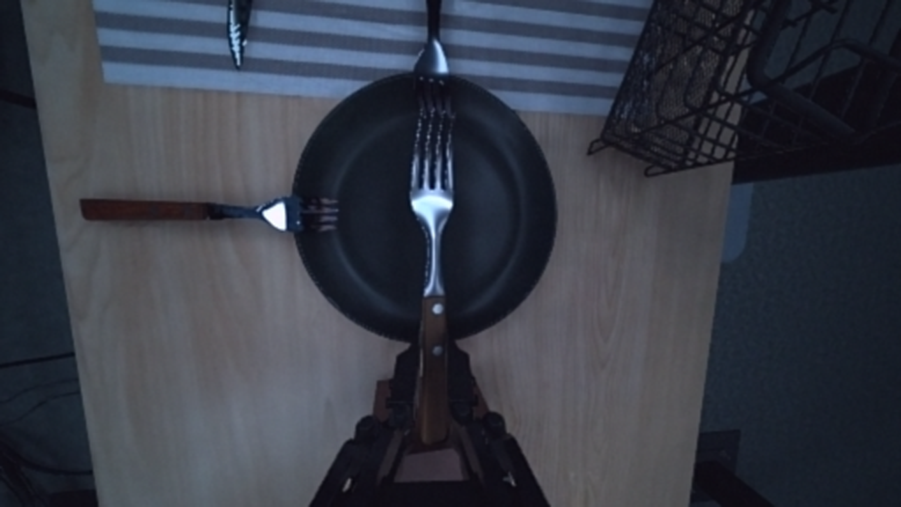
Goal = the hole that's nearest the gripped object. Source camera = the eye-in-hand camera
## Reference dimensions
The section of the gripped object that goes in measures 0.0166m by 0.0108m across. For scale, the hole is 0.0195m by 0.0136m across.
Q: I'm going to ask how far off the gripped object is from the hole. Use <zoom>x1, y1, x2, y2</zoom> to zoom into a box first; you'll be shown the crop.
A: <zoom>320, 310, 500, 490</zoom>
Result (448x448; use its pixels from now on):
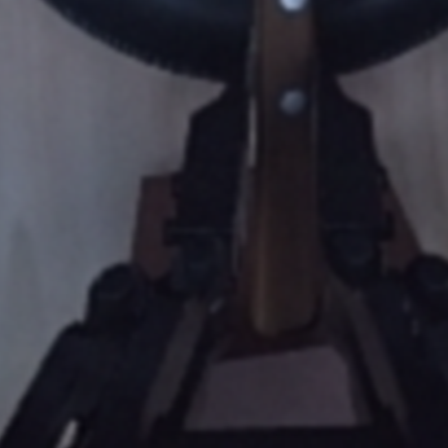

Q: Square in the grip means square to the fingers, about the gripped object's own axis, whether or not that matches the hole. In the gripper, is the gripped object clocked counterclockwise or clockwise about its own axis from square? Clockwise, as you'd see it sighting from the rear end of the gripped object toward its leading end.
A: counterclockwise

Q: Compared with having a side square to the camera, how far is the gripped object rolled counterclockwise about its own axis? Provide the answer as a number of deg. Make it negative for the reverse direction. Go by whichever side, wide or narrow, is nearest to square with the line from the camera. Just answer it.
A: 13

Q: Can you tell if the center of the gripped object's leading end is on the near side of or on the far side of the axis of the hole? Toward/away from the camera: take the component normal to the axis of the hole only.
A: near side

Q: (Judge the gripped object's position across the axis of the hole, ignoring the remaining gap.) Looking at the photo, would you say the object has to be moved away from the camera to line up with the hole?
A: Yes

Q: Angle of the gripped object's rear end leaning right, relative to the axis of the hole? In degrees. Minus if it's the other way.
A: 0

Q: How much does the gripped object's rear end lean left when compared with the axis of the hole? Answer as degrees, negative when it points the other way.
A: 0

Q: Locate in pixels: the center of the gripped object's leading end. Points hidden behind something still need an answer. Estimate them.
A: (282, 316)

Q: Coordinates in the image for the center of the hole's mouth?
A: (287, 312)

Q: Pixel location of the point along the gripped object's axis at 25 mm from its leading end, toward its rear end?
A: (282, 231)

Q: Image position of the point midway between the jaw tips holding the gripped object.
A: (284, 28)

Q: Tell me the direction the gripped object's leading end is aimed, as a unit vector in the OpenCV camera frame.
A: [-0.01, 0.99, 0.12]

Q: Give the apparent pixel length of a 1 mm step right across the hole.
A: 3.6

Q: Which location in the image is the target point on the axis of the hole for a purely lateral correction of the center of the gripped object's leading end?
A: (287, 308)

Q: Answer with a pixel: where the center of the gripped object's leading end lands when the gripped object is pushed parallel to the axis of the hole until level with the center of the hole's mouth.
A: (282, 320)
